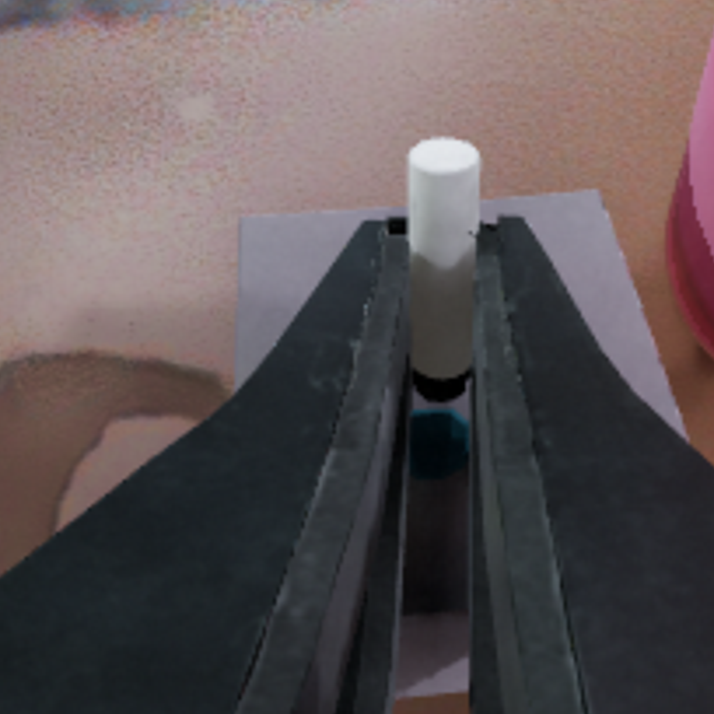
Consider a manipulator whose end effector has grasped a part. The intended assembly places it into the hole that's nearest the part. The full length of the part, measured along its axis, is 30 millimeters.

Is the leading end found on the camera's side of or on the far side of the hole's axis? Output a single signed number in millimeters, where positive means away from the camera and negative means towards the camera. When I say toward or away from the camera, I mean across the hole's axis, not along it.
1.8
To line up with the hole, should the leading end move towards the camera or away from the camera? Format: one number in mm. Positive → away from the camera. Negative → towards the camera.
-1.8
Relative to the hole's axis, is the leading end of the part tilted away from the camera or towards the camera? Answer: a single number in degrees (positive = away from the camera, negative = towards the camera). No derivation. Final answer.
-12.9
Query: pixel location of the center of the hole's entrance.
[433, 443]
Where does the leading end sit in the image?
[439, 396]
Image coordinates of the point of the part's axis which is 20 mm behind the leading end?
[441, 244]
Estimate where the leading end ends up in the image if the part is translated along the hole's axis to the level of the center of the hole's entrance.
[438, 430]
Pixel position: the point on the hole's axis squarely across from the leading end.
[434, 409]
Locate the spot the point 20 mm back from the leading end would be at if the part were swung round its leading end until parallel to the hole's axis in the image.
[442, 275]
